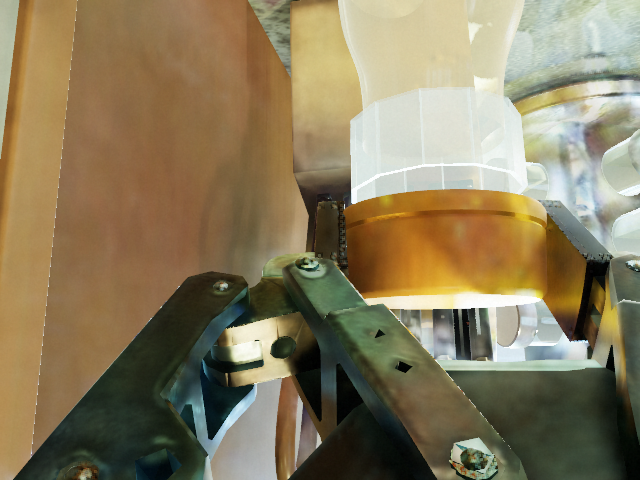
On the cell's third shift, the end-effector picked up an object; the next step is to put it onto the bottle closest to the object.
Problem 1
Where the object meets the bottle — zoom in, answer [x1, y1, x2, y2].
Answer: [250, 40, 640, 430]
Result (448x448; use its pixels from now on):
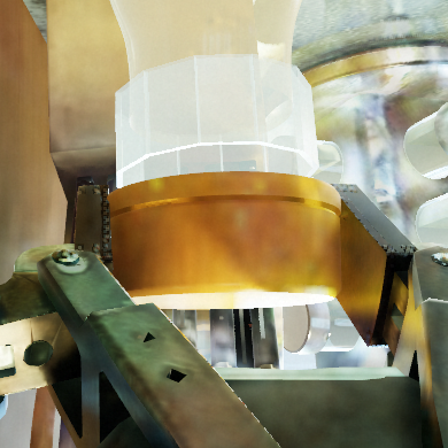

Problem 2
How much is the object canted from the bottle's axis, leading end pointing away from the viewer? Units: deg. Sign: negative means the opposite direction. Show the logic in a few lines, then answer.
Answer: If it were straight, the object would be seen about 74° from end-on
It's seen about 77° from end-on
Its back end leans 77 - 74 = 3° away from the viewer, so its leading end points toward the viewer
Answer: -3

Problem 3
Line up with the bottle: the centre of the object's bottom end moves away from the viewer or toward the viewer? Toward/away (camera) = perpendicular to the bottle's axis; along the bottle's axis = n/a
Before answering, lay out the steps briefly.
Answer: Leading end at (216, 200), bottle at (213, 178)
Gap along the axis ≈ 6.6 mm
Pushed straight on, it lands at (215, 174)
Its miss has a component of 4.3 px toward the viewer
Scale that way ≈ 1.32 px/mm
Offset = 4.3 / 1.32 = 3.3 mm
Answer: Away

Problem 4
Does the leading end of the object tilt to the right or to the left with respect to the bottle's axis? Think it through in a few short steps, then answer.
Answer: Leading end at (216, 200)
20 mm back along its center line: (219, 285)
If it were straight, that would be at (222, 285)
The difference has a component of 3.0 px to the left
At about 4.47 px/mm, that's 3.0 / 4.47 = 0.7 mm
Its back end leans asin(0.7 / 20) = 2° that way, so its leading end points to the right
Answer: Right

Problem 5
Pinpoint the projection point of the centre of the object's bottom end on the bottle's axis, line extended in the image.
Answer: (215, 204)

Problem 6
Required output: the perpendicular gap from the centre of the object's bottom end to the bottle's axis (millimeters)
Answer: 3.3
